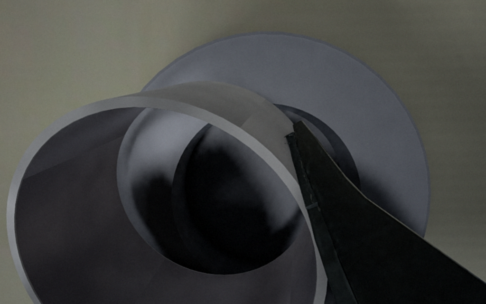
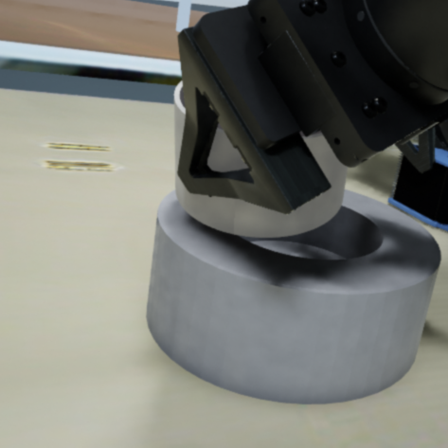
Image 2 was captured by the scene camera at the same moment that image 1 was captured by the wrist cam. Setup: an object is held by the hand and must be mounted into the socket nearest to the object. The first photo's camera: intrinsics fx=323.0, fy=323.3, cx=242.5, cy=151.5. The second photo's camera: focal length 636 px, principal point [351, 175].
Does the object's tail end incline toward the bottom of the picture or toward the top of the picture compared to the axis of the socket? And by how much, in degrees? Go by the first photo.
down, 11°

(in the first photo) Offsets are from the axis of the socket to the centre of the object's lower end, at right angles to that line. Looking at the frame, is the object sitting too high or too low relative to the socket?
Too high

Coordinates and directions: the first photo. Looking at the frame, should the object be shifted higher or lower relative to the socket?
Lower

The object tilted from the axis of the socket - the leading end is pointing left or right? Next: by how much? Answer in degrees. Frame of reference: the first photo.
right, 9°

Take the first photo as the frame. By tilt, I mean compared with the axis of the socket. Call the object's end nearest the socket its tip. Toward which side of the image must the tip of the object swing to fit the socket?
Left
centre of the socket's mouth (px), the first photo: [265, 199]
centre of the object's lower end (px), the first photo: [209, 188]
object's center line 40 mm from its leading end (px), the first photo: [167, 246]
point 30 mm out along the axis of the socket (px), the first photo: [270, 219]
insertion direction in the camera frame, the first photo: [0.02, -0.09, 1.00]
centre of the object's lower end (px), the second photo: [261, 187]
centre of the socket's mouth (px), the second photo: [303, 222]
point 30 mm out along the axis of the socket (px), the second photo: [314, 166]
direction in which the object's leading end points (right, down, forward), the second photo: [-0.13, 0.85, 0.51]
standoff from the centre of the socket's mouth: 15.1 mm
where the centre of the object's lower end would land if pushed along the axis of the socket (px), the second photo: [256, 216]
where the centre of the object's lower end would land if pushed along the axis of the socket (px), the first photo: [213, 181]

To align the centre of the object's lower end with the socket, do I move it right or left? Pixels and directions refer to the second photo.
right

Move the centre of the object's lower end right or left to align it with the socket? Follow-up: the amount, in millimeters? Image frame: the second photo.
right, 23.4 mm
